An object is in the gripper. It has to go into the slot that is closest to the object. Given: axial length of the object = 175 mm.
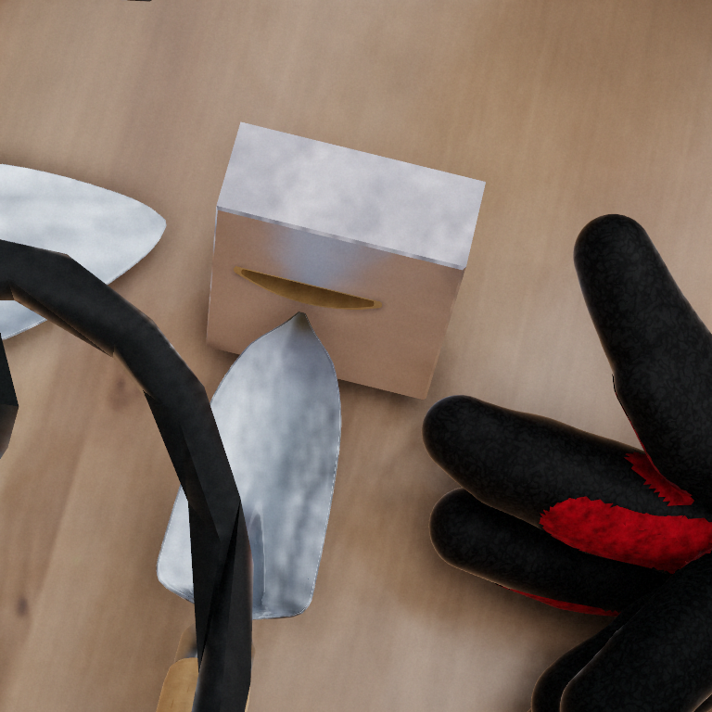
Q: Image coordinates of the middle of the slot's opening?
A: (306, 293)
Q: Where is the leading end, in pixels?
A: (302, 312)
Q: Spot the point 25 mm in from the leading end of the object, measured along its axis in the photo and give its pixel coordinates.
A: (276, 413)
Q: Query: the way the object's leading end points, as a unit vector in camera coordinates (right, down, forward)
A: [0.20, -0.84, 0.50]
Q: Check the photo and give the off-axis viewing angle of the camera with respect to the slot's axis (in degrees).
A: 64
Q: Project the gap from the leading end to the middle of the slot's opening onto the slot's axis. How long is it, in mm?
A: 1.4 mm
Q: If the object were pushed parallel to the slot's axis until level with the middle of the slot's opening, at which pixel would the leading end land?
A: (303, 306)
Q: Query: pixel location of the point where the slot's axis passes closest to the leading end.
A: (305, 299)
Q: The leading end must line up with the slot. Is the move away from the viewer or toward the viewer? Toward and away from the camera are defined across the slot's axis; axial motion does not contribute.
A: toward
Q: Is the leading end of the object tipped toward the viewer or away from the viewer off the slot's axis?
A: away
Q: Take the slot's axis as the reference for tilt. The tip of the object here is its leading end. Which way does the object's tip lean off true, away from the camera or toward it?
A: Away
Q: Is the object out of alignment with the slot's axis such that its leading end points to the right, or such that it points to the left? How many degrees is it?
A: 0°
